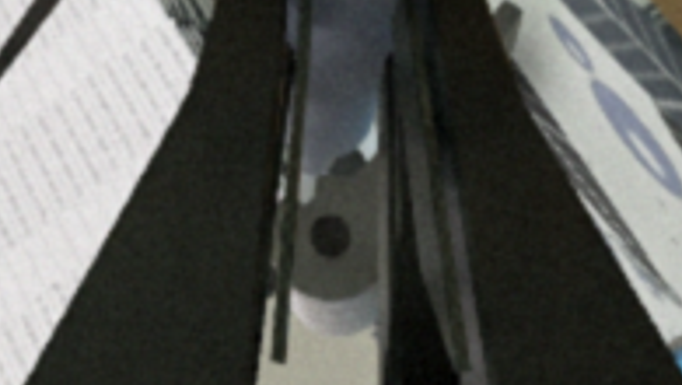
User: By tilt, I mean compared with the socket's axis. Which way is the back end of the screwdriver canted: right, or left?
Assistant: It's canted right.
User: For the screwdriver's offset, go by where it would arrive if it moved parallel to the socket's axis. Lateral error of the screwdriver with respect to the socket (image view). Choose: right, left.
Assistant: Left
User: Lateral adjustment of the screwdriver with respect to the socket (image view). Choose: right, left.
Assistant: Right
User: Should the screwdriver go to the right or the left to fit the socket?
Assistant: It should go to the right.
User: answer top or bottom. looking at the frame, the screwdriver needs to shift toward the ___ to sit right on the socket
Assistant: top
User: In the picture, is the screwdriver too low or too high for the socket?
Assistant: It's too low in the picture.
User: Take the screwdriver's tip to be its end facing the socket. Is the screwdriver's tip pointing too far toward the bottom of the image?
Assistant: Yes
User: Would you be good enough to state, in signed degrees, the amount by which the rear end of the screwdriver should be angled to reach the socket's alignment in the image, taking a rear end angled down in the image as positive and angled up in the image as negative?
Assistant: +6°
